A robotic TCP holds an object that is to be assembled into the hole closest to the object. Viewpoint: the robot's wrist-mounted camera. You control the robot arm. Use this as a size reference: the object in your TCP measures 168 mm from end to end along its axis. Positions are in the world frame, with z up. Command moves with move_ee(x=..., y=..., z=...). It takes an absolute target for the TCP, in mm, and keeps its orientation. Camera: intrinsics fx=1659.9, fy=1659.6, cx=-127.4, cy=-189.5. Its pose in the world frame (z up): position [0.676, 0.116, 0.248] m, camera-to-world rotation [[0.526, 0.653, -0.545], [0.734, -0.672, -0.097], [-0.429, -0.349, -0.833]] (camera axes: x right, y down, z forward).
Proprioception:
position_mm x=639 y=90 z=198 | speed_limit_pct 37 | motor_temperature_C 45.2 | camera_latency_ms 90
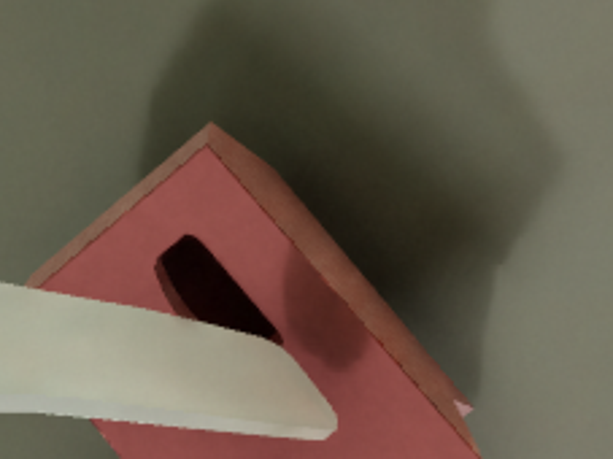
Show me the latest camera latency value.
90 ms

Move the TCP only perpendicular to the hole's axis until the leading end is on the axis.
move_ee(x=628, y=87, z=202)

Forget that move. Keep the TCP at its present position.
move_ee(x=639, y=90, z=198)
